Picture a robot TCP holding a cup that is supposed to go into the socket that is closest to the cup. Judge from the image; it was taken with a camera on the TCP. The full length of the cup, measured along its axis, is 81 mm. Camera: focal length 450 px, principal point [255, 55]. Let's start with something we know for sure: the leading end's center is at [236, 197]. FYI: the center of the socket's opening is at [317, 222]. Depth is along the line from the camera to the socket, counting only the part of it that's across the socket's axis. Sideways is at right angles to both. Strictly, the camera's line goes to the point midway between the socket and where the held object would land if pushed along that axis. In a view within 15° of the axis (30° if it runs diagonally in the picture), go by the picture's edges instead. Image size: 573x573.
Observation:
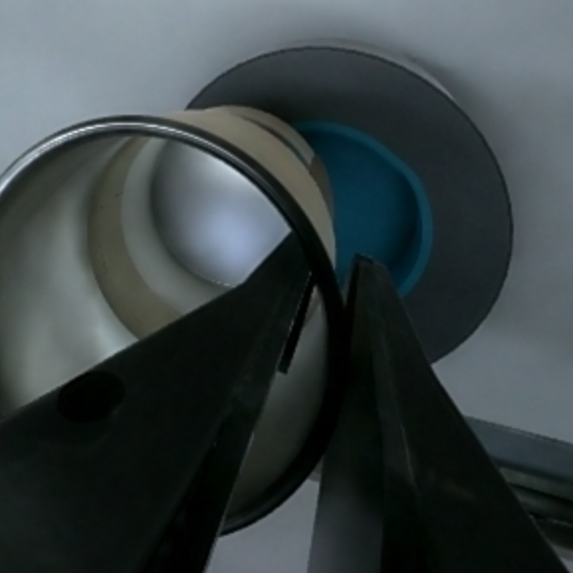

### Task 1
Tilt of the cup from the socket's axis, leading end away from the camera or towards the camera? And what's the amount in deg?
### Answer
Away, 8°
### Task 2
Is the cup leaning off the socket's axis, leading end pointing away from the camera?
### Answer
Yes
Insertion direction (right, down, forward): [0.24, -0.13, 0.96]
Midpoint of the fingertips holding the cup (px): [342, 241]
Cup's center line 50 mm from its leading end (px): [188, 257]
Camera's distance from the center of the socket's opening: 17.5 cm
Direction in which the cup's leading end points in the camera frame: [0.20, 0.01, 0.98]
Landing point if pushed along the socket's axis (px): [240, 191]
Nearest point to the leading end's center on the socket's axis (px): [316, 229]
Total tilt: 8°
